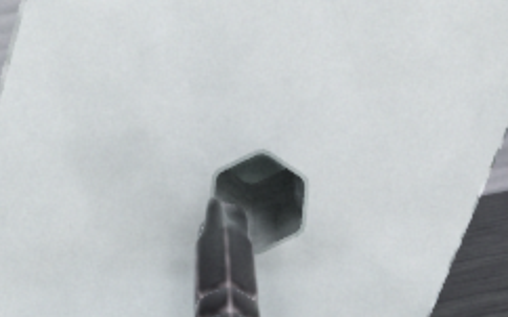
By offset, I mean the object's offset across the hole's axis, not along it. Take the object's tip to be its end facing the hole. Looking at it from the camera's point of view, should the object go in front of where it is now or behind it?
behind
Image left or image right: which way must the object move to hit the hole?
Image right
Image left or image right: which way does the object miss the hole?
Image left
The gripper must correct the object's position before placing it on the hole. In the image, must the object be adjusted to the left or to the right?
To the right
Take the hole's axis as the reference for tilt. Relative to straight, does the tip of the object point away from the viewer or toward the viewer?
toward
